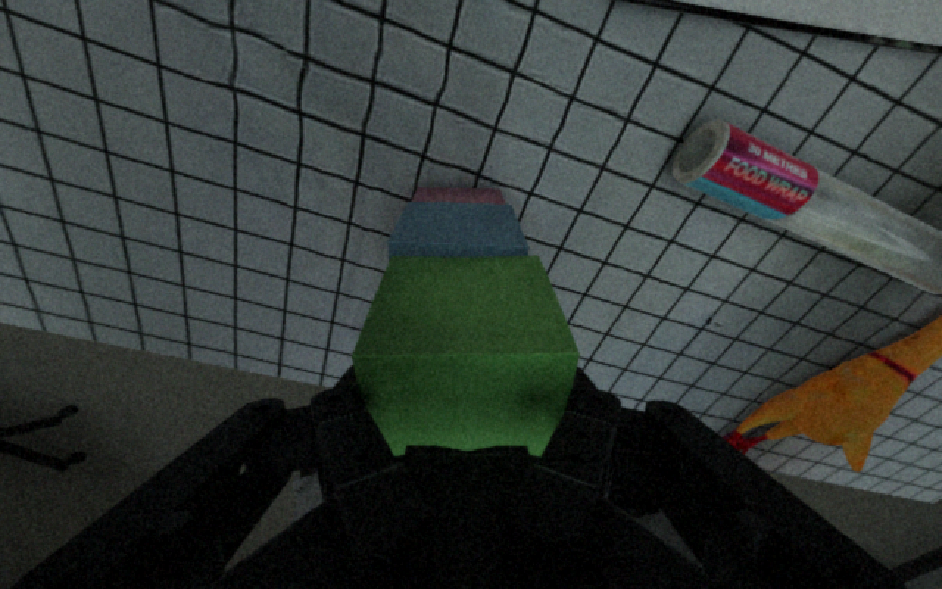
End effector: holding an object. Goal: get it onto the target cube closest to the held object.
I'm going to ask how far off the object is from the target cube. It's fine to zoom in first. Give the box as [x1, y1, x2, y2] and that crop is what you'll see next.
[360, 170, 700, 510]
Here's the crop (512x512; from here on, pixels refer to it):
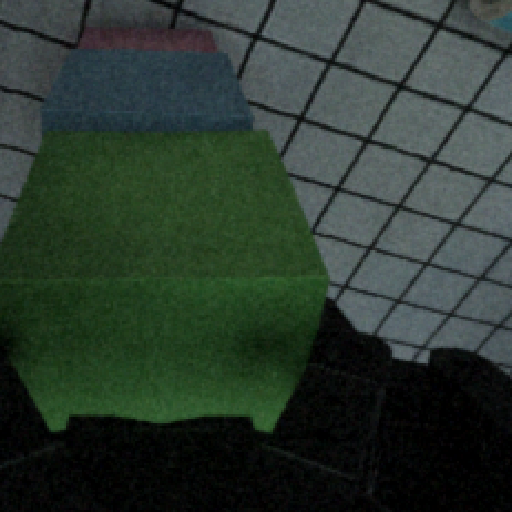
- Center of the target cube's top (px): x=144, y=205
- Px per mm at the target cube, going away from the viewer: 2.3

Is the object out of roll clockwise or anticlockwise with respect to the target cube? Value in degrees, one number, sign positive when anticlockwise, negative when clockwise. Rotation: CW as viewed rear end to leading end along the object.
2.1

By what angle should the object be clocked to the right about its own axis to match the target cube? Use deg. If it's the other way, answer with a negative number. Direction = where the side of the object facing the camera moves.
2.1
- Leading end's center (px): x=157, y=216
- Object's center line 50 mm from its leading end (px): x=159, y=321

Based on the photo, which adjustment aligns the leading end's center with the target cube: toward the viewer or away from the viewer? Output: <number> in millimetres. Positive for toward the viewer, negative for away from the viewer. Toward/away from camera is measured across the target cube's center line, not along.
3
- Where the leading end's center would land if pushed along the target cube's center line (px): x=157, y=213
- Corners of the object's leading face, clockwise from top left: x=45, y=128, x=268, y=127, x=248, y=287, x=66, y=289
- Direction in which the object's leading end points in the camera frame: [-0.02, -0.54, 0.84]
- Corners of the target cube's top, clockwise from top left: x=36, y=109, x=255, y=116, x=231, y=283, x=52, y=279

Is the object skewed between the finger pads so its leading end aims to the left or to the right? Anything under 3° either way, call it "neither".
neither
